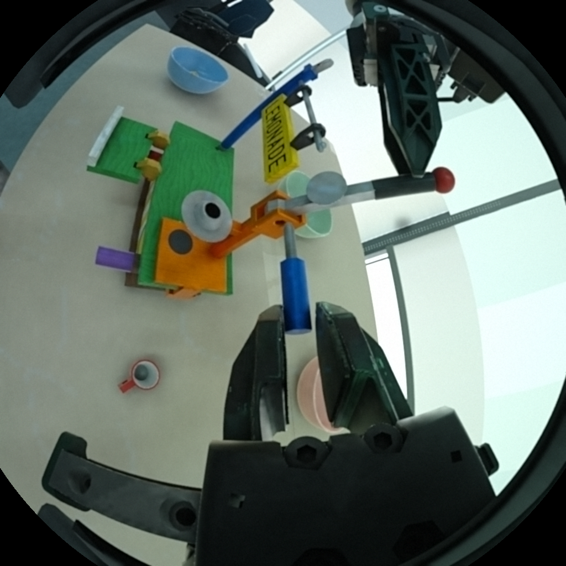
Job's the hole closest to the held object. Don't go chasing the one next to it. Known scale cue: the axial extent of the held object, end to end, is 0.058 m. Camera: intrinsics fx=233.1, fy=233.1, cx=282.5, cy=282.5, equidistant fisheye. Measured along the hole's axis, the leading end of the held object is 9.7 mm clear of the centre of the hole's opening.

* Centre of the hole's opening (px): (280, 223)
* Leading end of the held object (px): (288, 224)
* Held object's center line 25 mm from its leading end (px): (292, 264)
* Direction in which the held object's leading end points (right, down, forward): [-0.06, -0.91, 0.40]
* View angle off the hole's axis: 60 degrees
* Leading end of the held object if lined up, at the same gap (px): (281, 237)

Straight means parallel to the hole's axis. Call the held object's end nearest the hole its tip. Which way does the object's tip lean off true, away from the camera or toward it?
Away

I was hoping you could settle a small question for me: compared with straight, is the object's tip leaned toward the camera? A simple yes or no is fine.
No

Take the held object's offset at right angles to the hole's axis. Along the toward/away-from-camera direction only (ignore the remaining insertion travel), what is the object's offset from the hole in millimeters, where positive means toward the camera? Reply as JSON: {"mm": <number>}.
{"mm": 15}
